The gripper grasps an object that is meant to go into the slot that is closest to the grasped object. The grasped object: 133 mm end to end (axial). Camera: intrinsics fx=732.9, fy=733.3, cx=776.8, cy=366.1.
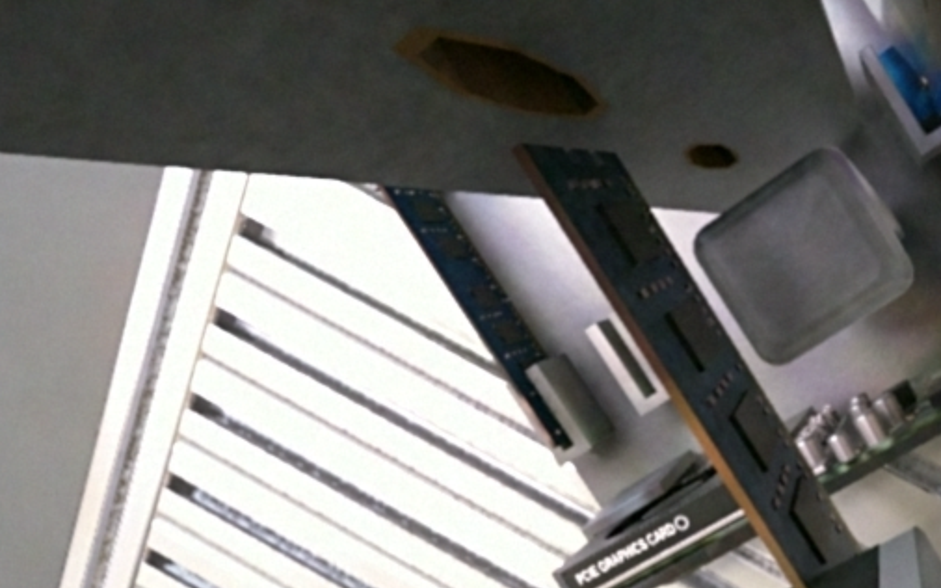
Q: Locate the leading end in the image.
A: (571, 151)
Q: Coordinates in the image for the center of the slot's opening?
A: (526, 85)
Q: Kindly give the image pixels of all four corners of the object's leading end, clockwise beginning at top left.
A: (510, 149), (520, 142), (615, 152), (608, 157)
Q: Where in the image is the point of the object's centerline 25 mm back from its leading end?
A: (679, 322)
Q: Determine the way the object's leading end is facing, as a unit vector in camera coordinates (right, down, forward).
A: [-0.52, -0.84, -0.15]
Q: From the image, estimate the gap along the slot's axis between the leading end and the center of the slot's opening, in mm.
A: 3.6
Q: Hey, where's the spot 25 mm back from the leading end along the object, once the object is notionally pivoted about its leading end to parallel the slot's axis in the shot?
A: (680, 321)
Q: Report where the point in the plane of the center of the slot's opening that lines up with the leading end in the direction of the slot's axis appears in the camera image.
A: (555, 126)
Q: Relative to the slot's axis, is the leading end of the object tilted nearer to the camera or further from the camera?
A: nearer
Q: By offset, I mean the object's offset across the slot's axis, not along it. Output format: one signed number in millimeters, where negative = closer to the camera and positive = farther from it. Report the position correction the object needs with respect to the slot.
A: -14.2
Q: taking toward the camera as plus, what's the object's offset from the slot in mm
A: -14.2 mm
